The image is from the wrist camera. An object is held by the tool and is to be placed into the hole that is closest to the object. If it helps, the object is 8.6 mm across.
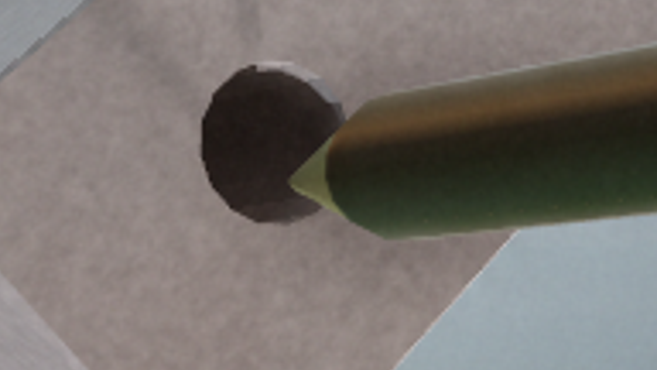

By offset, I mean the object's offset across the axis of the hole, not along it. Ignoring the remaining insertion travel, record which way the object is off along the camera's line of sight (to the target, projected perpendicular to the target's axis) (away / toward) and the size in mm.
Toward, 0.6 mm
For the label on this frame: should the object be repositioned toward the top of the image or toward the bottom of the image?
Top
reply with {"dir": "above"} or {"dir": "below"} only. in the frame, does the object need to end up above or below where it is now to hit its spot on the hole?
{"dir": "above"}
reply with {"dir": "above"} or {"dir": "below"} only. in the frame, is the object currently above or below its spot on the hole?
{"dir": "below"}
